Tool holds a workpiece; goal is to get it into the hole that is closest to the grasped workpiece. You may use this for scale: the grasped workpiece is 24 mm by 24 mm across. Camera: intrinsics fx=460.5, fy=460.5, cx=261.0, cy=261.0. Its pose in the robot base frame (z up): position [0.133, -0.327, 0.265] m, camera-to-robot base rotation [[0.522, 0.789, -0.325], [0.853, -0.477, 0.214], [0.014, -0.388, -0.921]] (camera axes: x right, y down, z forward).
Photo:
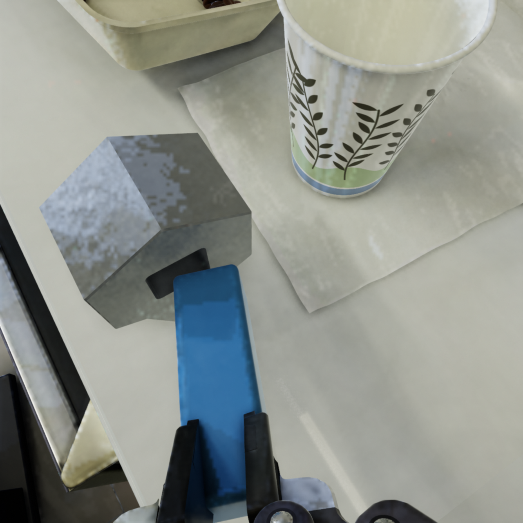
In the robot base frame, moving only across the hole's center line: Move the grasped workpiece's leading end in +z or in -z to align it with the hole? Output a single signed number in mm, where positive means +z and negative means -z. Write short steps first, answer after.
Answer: Move right ≈ -7.9 mm, along [0.00, 1.00, 0.08]
Move away from the camera ≈ 3.4 mm, along [0.00, 0.08, -1.00]
z: -7.9 × 0.08 + 3.4 × -1.0 = -4.0 mm
So: -4.0
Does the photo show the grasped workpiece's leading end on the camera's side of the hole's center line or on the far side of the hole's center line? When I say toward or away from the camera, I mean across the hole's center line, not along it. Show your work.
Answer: Leading end at (211, 286), hole at (180, 274)
Gap along the axis ≈ 12.0 mm
Pushed straight in, it lands at (196, 261)
Its miss has a component of 3.4 px towards the camera
Scale that way ≈ 1.0 px/mm
Offset = 3.4 / 1.0 = 3.4 mm
So: Camera's side
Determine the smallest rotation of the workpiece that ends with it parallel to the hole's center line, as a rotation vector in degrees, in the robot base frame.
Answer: [0, 17, 21]
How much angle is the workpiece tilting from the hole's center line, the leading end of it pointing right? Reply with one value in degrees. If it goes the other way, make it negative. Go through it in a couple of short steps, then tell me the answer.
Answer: Leading end at (211, 286)
50 mm back along its center line: (225, 413)
If it were straight, that would be at (281, 403)
The difference has a component of 52.1 px left
At about 3.09 px/mm, that's 52.1 / 3.09 = 16.9 mm
Its rear end leans asin(16.9 / 50) = 20° that way, so its leading end points right
So: +20
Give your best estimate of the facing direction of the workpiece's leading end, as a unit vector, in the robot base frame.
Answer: [-0.89, 0.36, -0.28]
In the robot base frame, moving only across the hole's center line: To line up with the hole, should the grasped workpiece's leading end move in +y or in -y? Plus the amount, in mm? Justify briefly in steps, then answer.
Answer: Move right ≈ -7.9 mm, along [0.00, 1.00, 0.08]
Move away from the camera ≈ 3.4 mm, along [0.00, 0.08, -1.00]
y: -7.9 × 1.0 + 3.4 × 0.08 = -7.6 mm
So: 7.6 mm -y
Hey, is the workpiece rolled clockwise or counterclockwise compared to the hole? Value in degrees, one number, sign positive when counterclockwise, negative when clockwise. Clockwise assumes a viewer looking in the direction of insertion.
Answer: +3
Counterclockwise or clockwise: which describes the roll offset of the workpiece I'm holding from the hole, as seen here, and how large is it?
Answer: Counterclockwise, 3°.
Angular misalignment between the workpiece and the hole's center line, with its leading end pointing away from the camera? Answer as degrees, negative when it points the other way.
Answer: +19
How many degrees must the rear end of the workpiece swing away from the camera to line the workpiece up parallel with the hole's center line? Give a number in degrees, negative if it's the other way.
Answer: +19
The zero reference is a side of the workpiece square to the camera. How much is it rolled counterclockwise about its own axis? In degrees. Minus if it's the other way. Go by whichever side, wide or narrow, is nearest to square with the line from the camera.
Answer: +9
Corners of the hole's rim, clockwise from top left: (143, 278), (205, 246), (210, 271), (157, 300)
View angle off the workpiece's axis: 53 degrees
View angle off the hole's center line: 67 degrees
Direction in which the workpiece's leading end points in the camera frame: [-0.16, -0.76, 0.63]
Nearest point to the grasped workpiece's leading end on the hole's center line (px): (194, 299)
